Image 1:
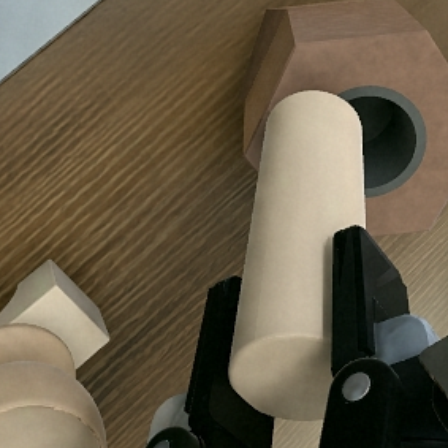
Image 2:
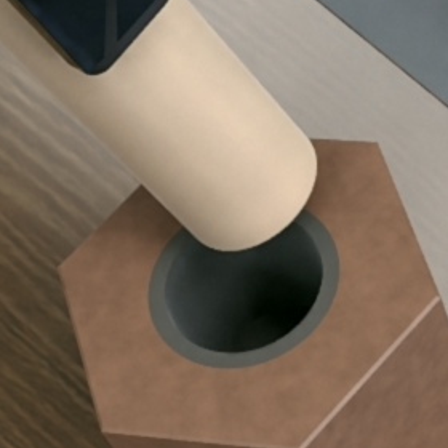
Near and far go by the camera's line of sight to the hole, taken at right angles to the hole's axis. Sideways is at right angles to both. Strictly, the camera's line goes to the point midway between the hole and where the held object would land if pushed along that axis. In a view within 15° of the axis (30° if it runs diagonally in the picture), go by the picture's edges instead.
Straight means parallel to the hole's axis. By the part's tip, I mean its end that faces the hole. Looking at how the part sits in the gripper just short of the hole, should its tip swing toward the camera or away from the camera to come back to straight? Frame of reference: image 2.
Its tip should swing 9° away from the camera.

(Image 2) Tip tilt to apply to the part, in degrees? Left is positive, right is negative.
+13°

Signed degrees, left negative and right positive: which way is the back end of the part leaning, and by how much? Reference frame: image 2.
-13°

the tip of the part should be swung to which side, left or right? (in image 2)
left

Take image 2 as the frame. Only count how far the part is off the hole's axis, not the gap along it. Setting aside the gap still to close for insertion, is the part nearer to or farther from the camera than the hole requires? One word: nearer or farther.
farther

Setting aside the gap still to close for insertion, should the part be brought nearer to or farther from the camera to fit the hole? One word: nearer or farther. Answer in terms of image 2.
nearer

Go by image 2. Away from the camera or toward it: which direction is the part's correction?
Toward the camera.

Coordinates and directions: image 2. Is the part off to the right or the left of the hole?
It's off to the right.
